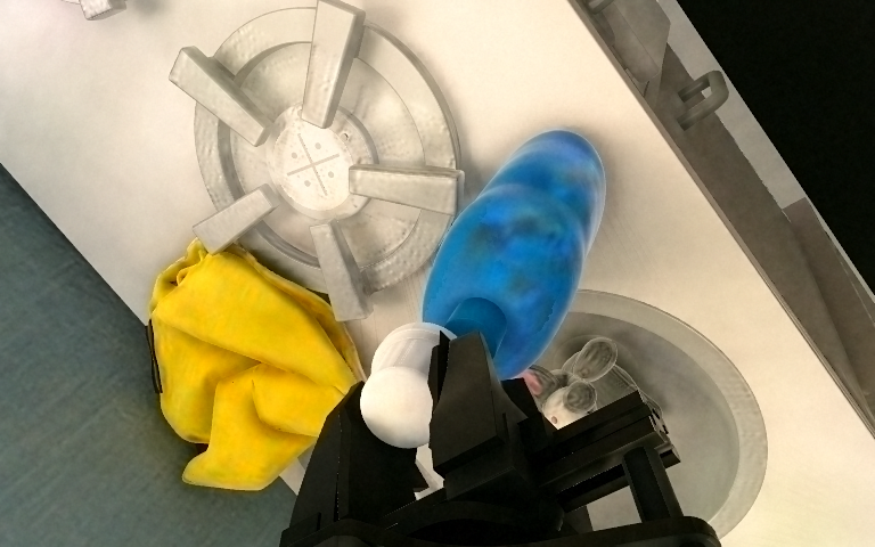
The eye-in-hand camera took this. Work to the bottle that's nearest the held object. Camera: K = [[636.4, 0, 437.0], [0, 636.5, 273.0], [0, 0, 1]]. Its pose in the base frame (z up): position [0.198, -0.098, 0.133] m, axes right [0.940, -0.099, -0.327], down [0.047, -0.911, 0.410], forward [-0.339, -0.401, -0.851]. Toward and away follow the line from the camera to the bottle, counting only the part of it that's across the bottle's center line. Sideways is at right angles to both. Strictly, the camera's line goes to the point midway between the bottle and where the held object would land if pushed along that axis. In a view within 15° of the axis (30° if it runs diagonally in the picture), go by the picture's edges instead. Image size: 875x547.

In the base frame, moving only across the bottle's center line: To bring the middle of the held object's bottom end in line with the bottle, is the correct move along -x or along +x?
+x
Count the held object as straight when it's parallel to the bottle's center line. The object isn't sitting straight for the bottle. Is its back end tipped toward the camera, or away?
Toward
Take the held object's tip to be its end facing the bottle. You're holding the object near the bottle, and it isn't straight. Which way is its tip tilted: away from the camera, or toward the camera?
away
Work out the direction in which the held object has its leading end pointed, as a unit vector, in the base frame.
[-0.15, -0.17, -0.97]
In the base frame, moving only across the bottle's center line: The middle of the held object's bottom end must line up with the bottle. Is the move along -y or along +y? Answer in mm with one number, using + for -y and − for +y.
-2.6
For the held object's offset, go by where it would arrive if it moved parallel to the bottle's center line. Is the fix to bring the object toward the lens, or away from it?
Toward the lens, 6.9 mm.
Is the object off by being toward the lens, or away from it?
Away from the lens, 6.9 mm.
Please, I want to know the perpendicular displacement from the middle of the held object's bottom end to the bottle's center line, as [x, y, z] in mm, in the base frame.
[9.0, 2.6, 0.0]
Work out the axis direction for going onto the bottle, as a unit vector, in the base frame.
[0.00, 0.00, -1.00]
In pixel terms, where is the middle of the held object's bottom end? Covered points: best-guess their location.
[424, 368]
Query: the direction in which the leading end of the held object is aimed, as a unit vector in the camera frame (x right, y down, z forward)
[0.20, -0.25, 0.95]
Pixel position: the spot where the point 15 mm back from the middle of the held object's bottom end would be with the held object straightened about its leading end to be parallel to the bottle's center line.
[402, 402]
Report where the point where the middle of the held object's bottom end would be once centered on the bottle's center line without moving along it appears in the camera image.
[456, 362]
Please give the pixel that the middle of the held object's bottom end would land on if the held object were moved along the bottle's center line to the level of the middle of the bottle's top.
[436, 349]
